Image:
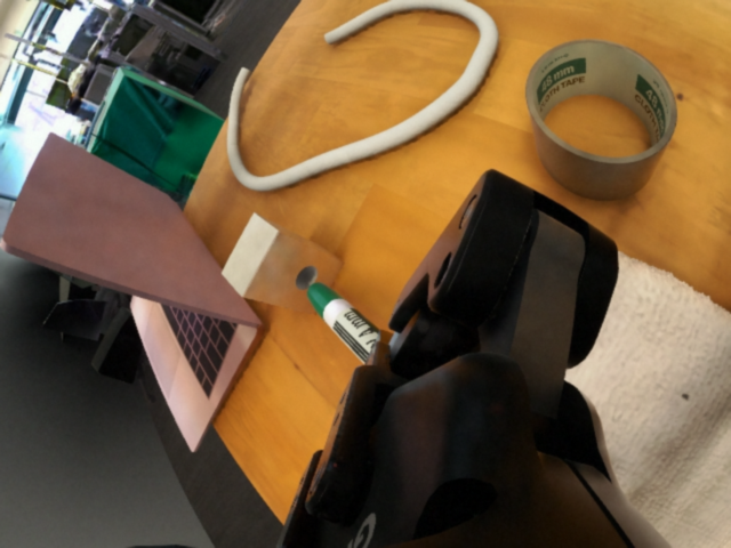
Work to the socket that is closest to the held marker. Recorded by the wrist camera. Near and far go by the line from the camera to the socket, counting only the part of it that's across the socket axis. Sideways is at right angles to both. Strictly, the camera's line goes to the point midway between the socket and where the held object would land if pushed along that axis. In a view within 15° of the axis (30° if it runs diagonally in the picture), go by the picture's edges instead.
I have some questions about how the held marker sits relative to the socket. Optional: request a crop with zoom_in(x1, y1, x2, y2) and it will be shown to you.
zoom_in(260, 220, 410, 370)
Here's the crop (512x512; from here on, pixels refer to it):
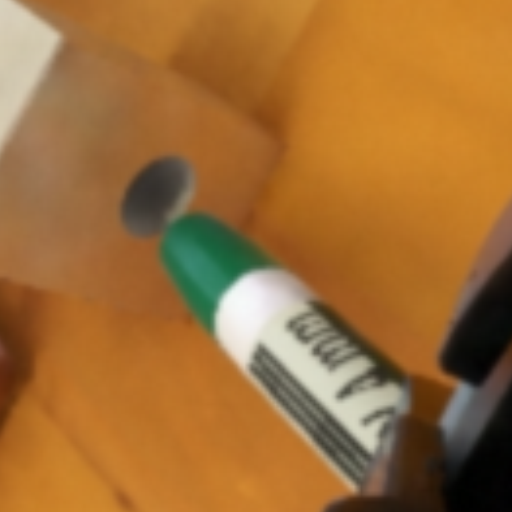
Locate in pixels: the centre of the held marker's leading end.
[190, 242]
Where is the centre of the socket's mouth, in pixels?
[158, 197]
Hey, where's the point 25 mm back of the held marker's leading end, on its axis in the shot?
[240, 296]
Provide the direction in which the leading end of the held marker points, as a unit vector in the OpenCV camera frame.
[-0.47, -0.33, 0.82]
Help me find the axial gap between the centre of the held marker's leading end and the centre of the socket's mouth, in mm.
12.0
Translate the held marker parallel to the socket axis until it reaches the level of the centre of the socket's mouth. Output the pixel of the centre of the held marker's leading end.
[153, 212]
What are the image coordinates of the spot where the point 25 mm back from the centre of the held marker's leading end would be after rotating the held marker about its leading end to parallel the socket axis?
[275, 312]
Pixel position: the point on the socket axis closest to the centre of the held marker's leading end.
[196, 227]
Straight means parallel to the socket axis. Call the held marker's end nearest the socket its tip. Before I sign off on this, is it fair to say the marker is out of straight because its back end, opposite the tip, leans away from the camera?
No
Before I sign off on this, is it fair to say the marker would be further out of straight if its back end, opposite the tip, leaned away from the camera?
No
